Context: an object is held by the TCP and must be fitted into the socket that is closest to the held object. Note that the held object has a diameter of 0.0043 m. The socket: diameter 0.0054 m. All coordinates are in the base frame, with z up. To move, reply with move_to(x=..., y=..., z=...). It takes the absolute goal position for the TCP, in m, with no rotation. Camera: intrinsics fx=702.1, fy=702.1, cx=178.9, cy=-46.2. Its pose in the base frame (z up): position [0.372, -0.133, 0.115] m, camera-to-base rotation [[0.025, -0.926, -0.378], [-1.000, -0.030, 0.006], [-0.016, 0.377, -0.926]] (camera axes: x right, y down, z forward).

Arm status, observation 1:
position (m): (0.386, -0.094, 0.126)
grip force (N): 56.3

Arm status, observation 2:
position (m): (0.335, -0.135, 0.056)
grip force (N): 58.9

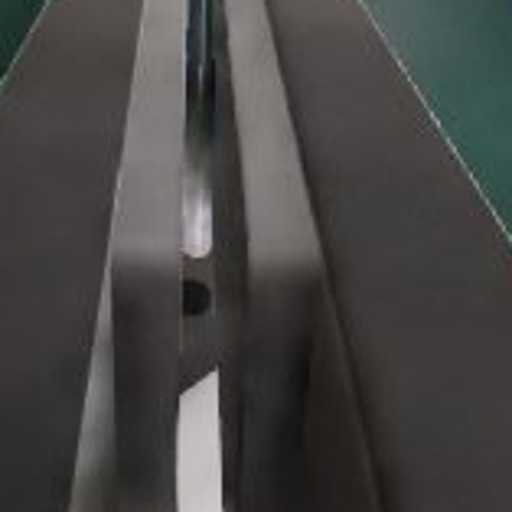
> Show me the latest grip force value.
58.9 N

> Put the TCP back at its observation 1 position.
move_to(x=0.386, y=-0.094, z=0.126)

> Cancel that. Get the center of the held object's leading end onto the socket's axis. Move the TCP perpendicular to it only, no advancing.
move_to(x=0.335, y=-0.135, z=0.047)

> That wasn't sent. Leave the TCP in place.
move_to(x=0.335, y=-0.135, z=0.056)
